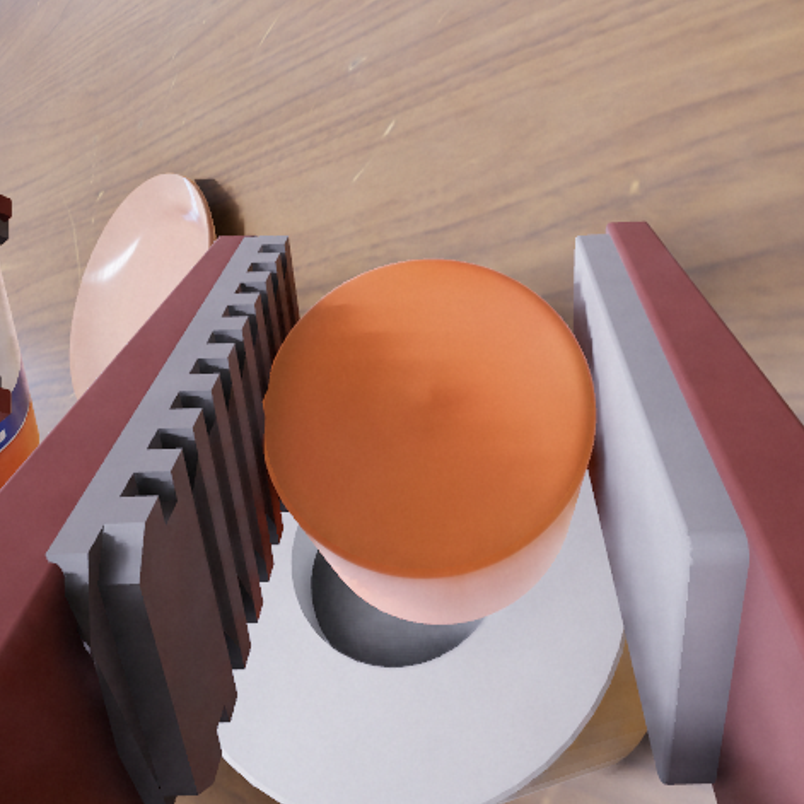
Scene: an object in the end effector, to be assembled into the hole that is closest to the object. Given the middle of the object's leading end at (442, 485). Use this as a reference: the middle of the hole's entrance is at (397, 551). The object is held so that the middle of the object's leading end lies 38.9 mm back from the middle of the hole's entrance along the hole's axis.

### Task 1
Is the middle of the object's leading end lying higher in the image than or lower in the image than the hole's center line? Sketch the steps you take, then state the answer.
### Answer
Leading end at (442, 485), hole at (397, 551)
Gap along the axis ≈ 38.9 mm
Pushed straight in, it lands at (458, 573)
Its miss has a component of 23.0 px down in the image
Scale that way ≈ 6.99 px/mm
Offset = 23.0 / 6.99 = 3.3 mm
Answer: Lower
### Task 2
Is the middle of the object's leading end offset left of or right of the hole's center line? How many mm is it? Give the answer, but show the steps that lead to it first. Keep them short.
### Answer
Leading end at (442, 485), hole at (397, 551)
Gap along the axis ≈ 38.9 mm
Pushed straight in, it lands at (458, 573)
Its miss has a component of 60.9 px right
Scale that way ≈ 6.82 px/mm
Offset = 60.9 / 6.82 = 8.9 mm
Answer: 8.9 mm right
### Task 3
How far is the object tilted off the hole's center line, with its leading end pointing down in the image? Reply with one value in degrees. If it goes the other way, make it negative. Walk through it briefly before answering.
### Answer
Leading end at (442, 485)
20 mm back along its center line: (430, 418)
If it were straight, that would be at (428, 406)
The difference has a component of 11.7 px down in the image
At about 11.08 px/mm, that's 11.7 / 11.08 = 1.1 mm
Its rear end leans asin(1.1 / 20) = 3° that way, so its leading end points up in the image
Answer: -3
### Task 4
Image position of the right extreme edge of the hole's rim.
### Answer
(505, 549)
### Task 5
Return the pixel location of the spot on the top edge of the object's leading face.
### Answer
(443, 365)
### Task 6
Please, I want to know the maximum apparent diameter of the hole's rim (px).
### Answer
222
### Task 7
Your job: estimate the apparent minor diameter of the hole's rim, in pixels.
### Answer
209
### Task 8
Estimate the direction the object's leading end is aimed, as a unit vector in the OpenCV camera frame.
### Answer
[0.03, 0.48, 0.88]
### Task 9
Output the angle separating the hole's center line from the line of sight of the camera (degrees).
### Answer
16
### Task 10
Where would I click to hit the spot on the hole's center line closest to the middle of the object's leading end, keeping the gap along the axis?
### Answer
(359, 456)
